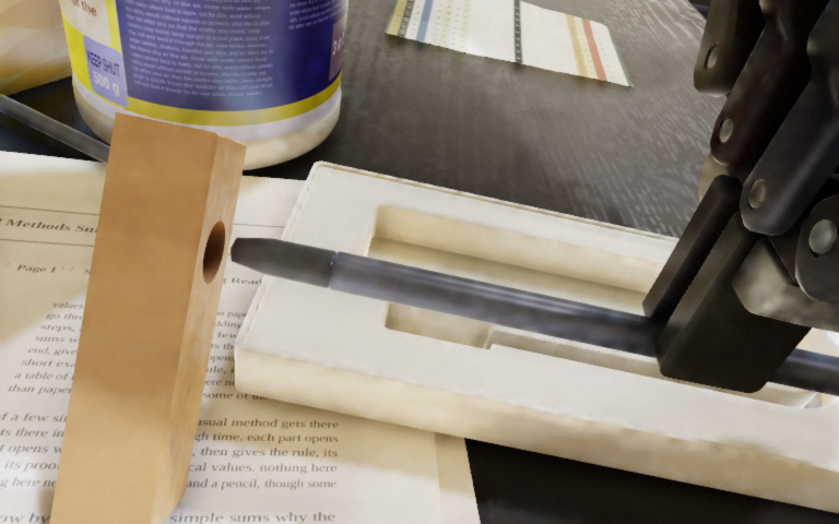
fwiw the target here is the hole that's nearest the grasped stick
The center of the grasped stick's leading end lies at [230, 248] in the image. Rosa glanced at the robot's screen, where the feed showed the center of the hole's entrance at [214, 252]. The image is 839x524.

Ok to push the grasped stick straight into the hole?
Yes. It's lined up and straight, so push it straight in.
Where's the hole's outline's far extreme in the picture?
[222, 253]
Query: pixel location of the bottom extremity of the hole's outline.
[207, 283]
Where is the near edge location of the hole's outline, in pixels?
[204, 250]
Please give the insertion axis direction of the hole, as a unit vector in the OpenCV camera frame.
[-0.98, -0.20, -0.03]
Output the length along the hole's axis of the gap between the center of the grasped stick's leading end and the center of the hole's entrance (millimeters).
3 mm
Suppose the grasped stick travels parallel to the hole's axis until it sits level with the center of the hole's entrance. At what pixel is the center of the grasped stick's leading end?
[214, 245]
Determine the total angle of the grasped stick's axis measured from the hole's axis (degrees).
1°
